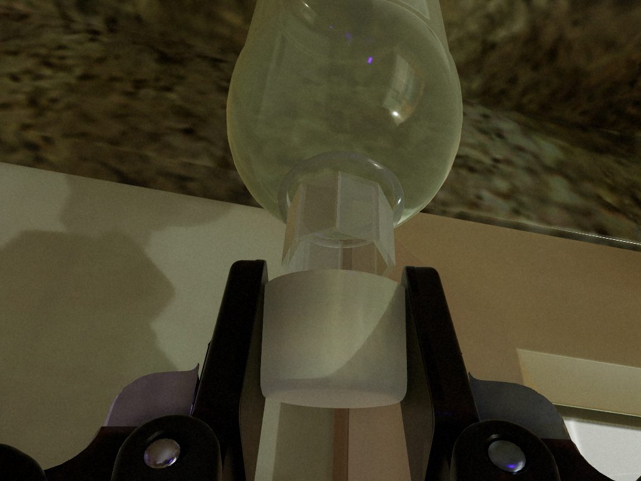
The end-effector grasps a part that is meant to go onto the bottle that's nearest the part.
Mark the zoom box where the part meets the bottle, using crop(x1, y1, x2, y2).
crop(190, 140, 480, 430)
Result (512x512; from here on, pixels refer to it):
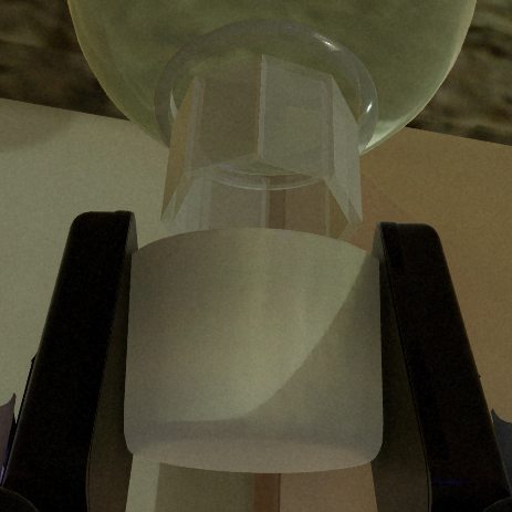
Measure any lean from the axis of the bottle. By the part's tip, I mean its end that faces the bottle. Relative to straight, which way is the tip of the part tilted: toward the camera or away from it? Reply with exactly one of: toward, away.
toward
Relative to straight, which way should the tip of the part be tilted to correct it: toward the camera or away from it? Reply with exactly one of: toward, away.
away
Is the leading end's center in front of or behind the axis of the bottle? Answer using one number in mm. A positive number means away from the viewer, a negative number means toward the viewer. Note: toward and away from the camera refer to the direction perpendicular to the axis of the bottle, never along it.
-0.1
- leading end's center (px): (255, 273)
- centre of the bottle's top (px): (260, 221)
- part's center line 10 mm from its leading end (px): (252, 365)
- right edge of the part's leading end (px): (385, 277)
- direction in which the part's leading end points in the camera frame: [0.04, -0.91, 0.41]
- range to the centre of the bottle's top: 11.1 cm
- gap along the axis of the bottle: 7.4 mm
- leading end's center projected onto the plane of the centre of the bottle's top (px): (257, 220)
